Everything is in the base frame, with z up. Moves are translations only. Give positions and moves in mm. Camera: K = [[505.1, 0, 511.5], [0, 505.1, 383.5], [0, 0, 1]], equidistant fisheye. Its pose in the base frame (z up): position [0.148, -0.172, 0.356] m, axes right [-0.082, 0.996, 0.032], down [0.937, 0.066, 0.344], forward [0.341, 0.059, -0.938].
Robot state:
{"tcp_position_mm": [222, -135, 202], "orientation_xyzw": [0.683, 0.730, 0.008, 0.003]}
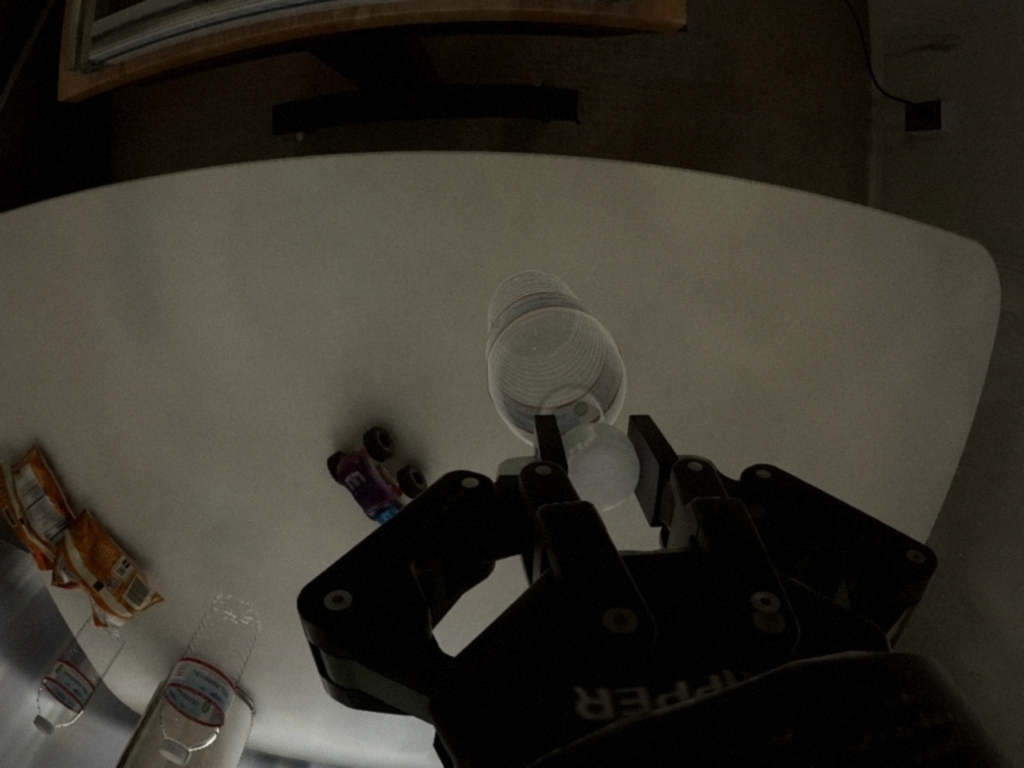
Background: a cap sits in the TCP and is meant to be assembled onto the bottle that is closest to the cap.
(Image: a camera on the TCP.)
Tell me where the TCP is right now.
[222, -135, 202]
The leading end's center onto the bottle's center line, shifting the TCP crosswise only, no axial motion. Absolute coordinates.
[219, -139, 202]
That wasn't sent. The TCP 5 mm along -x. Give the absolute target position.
[217, -135, 202]
